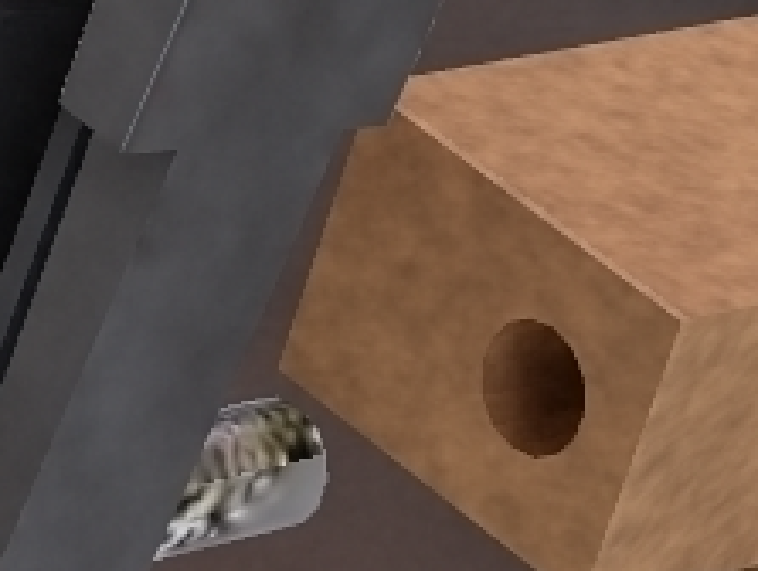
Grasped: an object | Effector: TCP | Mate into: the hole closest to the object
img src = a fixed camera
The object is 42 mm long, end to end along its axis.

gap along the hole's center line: 19.6 mm
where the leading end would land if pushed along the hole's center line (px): (479, 417)
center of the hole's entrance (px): (532, 388)
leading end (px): (284, 460)
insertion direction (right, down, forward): [0.68, -0.14, 0.72]

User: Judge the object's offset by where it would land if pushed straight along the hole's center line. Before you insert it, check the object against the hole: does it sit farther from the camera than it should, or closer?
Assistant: Farther
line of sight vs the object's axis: 46°
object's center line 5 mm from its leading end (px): (232, 472)
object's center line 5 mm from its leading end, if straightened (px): (232, 471)
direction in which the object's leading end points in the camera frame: [0.68, -0.15, 0.71]
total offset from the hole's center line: 5.7 mm
